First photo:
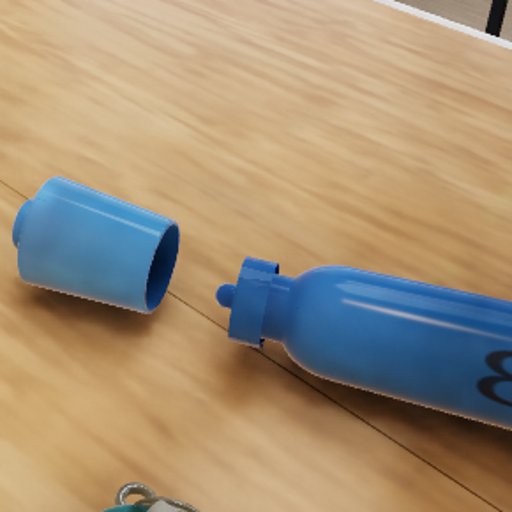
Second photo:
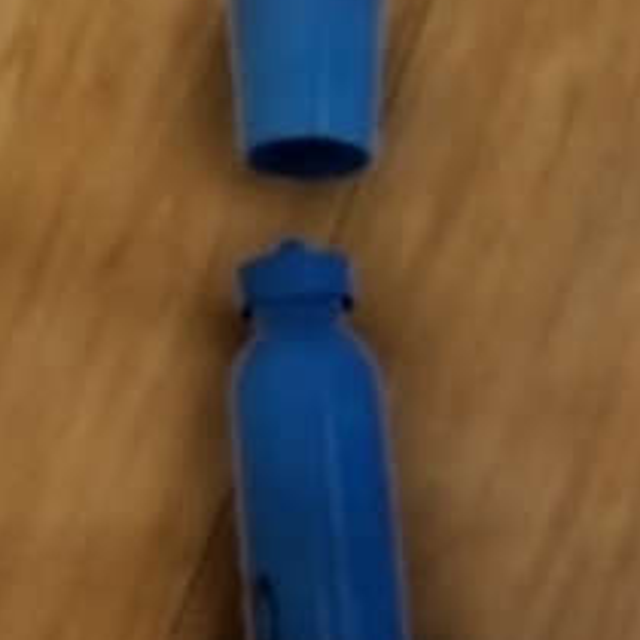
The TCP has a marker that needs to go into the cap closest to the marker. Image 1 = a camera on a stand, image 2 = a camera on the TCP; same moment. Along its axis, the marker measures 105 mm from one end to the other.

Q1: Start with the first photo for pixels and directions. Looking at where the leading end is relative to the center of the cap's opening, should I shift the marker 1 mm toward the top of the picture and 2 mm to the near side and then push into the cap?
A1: No. That move goes the wrong way. Tilt the marker's back end 4.1 degrees toward the bottom of the picture and 4.3 degrees to the near side, pivoting on its leading end. Shift the marker 1 mm toward the top of the picture and 2 mm to the far side. Then guide it straight in.
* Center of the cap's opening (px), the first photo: (162, 267)
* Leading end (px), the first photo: (215, 292)
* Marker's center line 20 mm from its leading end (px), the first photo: (349, 325)
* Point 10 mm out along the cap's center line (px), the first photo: (223, 286)
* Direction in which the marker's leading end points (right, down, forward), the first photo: [-0.93, -0.18, 0.31]
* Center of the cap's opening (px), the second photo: (308, 158)
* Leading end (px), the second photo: (290, 237)
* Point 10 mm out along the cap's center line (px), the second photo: (309, 242)
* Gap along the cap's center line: 10 mm
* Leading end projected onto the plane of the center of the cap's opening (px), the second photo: (289, 158)
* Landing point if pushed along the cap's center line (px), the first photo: (157, 274)
